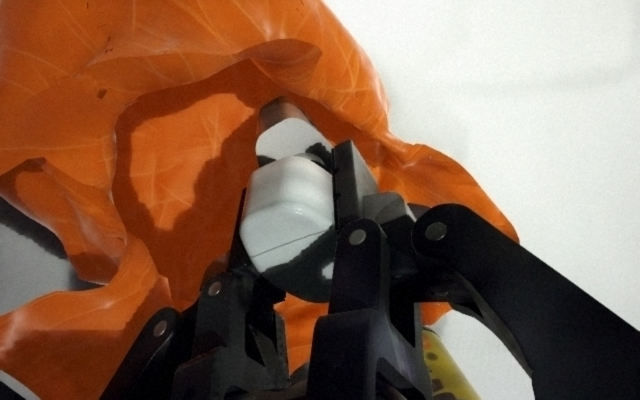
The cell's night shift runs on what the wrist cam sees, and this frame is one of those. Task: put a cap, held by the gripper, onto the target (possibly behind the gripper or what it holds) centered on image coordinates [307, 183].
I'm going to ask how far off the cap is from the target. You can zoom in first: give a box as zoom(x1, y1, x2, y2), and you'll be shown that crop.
zoom(200, 110, 380, 290)
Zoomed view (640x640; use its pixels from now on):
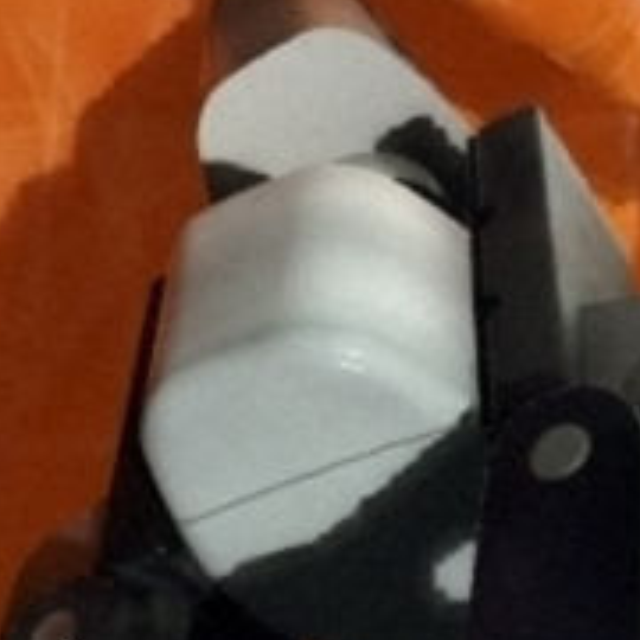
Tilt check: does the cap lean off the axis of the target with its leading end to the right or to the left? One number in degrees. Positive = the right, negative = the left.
13
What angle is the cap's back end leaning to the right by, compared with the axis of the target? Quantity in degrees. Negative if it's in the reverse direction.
-13
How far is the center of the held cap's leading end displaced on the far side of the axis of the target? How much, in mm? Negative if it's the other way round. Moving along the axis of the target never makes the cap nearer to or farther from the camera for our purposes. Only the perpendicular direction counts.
3
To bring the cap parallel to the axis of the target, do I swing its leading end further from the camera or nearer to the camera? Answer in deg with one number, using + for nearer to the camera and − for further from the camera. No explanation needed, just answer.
-21
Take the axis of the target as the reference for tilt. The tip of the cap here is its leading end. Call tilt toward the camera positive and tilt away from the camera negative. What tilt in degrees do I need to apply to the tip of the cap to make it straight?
-21°
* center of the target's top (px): (381, 261)
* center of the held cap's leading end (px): (383, 359)
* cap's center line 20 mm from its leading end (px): (379, 533)
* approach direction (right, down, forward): [-0.13, -0.34, 0.93]
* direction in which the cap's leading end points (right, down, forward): [-0.01, -0.68, 0.73]
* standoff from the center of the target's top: 18 mm
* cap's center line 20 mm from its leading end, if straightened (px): (410, 453)
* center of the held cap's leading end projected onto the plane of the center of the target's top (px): (365, 296)
